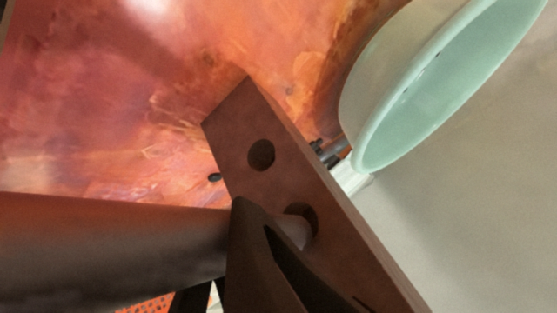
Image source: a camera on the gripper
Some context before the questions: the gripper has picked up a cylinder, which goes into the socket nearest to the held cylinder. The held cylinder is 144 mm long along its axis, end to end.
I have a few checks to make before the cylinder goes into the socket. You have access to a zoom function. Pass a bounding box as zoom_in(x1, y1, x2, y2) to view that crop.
zoom_in(220, 160, 340, 280)
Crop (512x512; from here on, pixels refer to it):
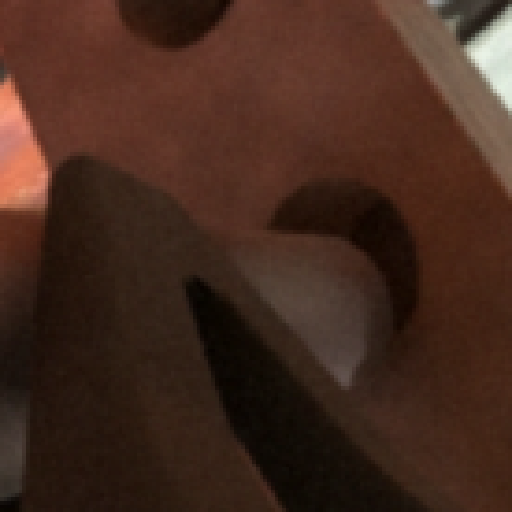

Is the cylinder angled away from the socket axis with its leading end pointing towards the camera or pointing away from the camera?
Away

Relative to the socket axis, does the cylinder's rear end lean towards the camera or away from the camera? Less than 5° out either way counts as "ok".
ok
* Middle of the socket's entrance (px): x=336, y=267
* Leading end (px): x=322, y=311
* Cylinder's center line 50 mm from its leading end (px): x=148, y=330
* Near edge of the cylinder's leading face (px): x=391, y=304
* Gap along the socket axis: 4.1 mm
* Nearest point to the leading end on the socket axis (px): x=325, y=267
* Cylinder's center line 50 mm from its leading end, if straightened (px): x=127, y=340
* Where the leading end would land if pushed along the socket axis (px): x=333, y=309
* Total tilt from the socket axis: 3.4°
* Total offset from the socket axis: 6.5 mm
